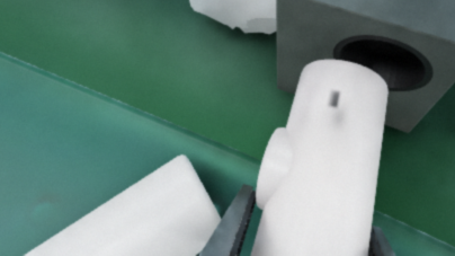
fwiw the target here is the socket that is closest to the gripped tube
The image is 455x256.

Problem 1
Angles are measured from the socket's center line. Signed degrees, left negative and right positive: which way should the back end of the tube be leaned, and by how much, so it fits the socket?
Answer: -4°
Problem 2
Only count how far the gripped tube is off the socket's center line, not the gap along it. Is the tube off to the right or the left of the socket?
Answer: It's off to the left.
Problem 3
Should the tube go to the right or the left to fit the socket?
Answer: It should go to the right.
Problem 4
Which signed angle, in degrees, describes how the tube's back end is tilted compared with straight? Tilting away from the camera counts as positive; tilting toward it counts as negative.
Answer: +3°
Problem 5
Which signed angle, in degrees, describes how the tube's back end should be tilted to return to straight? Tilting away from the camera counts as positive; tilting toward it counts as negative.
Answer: -3°
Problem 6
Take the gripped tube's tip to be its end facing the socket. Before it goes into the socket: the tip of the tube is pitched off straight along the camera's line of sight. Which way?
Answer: Toward the lens
